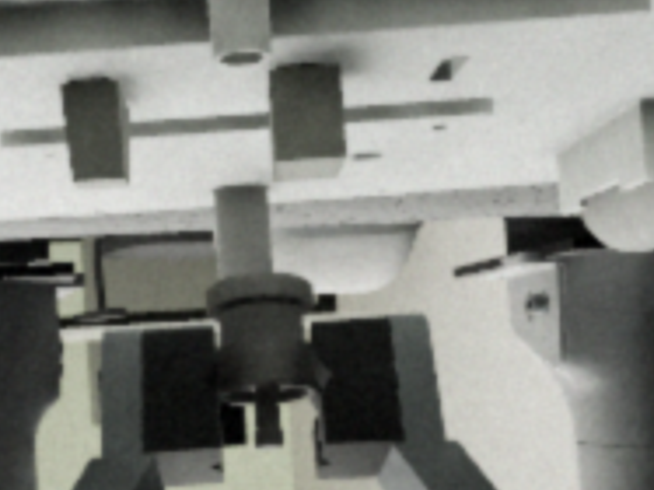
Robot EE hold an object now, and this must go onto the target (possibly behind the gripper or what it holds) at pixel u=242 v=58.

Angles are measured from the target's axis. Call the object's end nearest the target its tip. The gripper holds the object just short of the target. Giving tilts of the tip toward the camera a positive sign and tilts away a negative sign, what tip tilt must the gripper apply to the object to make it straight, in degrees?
+14°
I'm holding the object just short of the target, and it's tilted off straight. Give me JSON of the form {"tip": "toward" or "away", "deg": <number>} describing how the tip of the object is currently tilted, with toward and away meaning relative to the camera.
{"tip": "away", "deg": 14}
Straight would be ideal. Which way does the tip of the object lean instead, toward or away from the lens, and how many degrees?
Away from the lens, 14°
